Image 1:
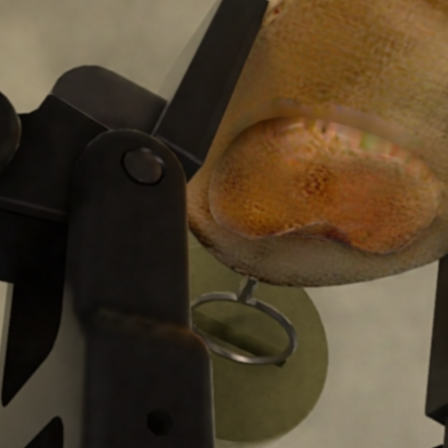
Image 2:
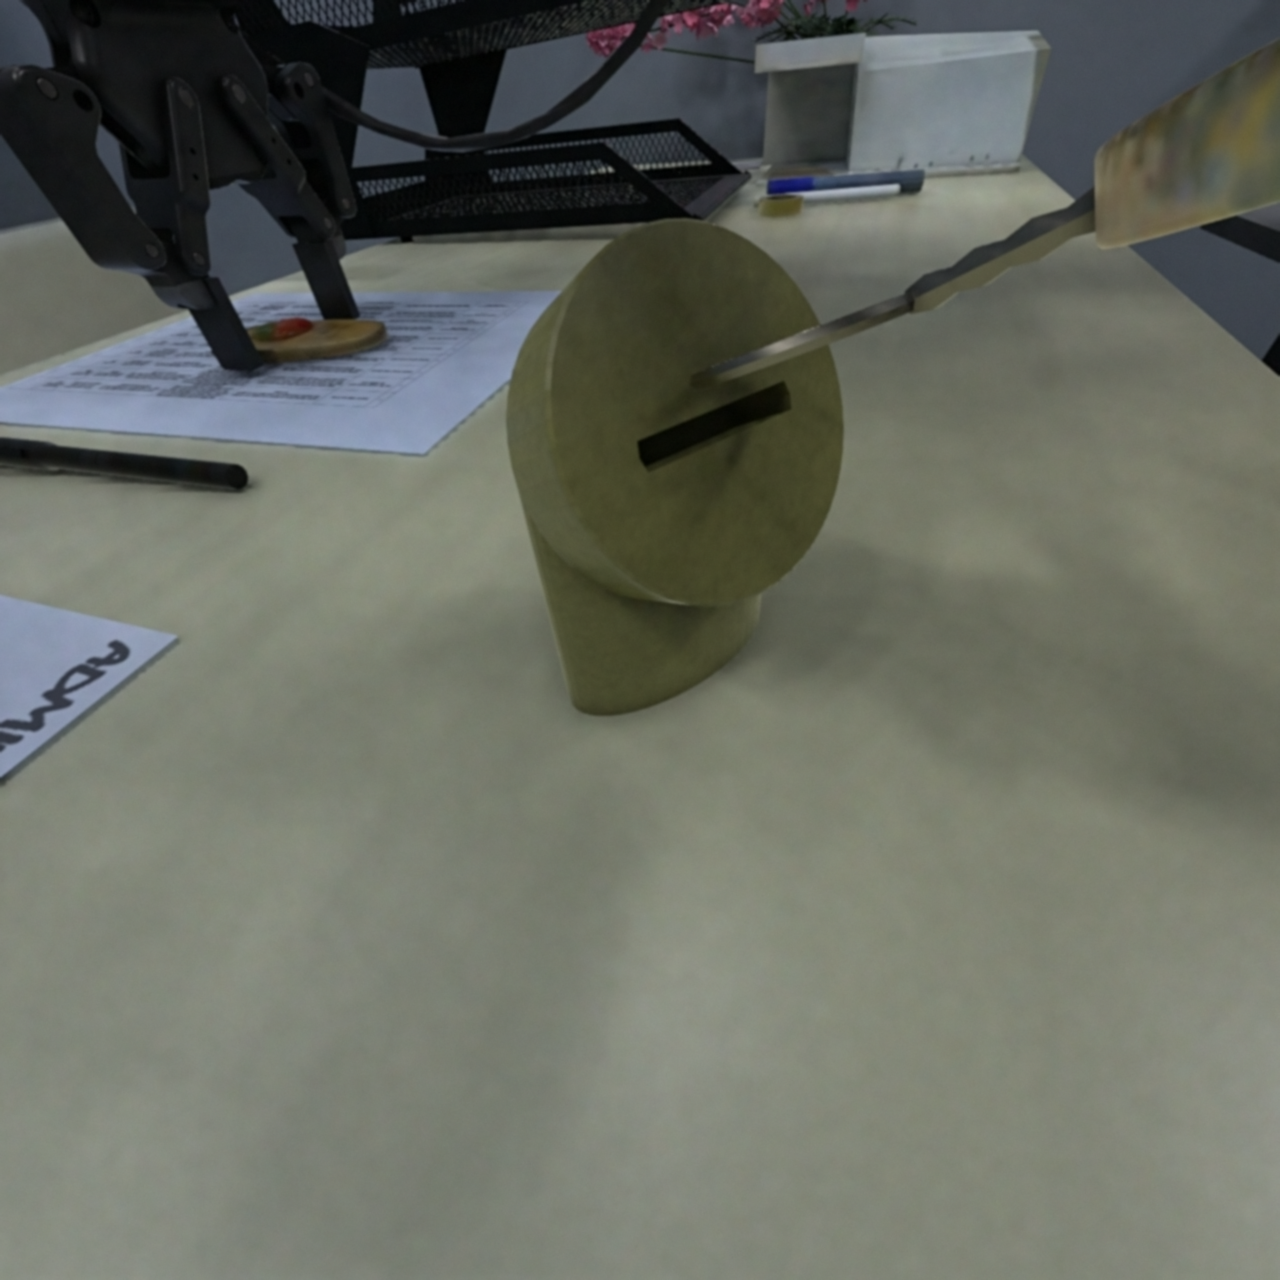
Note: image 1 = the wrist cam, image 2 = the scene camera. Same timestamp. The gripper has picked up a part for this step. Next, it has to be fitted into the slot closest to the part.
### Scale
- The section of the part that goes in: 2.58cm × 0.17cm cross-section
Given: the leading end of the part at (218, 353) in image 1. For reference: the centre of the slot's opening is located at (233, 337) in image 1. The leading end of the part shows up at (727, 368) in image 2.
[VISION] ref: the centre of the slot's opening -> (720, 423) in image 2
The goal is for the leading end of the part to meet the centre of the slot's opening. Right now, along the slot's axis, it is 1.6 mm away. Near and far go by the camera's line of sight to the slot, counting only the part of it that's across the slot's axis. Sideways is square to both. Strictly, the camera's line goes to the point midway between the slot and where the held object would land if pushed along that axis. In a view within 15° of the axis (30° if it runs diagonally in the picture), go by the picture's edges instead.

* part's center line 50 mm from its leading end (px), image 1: (318, 249)
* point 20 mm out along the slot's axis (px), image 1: (265, 303)
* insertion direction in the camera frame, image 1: [-0.37, 0.51, 0.77]
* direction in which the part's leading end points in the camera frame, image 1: [-0.42, 0.54, 0.73]
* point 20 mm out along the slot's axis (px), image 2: (835, 384)
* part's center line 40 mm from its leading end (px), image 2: (1066, 246)
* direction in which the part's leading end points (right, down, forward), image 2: [-0.49, -0.19, 0.85]
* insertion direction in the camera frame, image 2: [-0.50, -0.12, 0.86]
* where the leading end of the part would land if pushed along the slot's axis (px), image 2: (719, 371)
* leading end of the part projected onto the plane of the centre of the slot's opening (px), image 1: (215, 355)
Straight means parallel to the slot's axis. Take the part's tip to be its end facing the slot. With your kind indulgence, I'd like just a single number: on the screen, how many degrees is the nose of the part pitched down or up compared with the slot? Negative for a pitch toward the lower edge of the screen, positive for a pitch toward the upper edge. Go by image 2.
+3.4°
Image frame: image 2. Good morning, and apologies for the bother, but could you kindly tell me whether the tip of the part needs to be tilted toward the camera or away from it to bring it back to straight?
Toward
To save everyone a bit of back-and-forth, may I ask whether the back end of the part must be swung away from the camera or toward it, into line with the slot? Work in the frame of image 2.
Away
